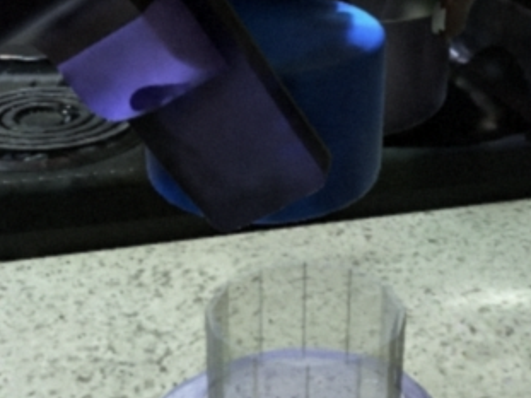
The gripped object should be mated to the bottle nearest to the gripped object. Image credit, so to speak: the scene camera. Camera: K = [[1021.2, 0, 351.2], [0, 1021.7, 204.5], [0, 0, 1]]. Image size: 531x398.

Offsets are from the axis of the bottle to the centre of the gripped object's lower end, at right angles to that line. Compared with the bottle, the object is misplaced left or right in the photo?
Left

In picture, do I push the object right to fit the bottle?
Yes

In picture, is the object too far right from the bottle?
No

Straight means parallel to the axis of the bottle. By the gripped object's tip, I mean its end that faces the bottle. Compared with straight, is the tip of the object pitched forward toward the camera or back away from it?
The tip is pitched back away from the camera.

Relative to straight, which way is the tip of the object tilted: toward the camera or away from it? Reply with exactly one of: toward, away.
away

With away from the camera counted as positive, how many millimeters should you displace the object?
-12.6 mm

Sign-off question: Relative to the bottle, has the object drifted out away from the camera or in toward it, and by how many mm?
Out away from the camera, 12.6 mm

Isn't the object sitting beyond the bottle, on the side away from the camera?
Yes
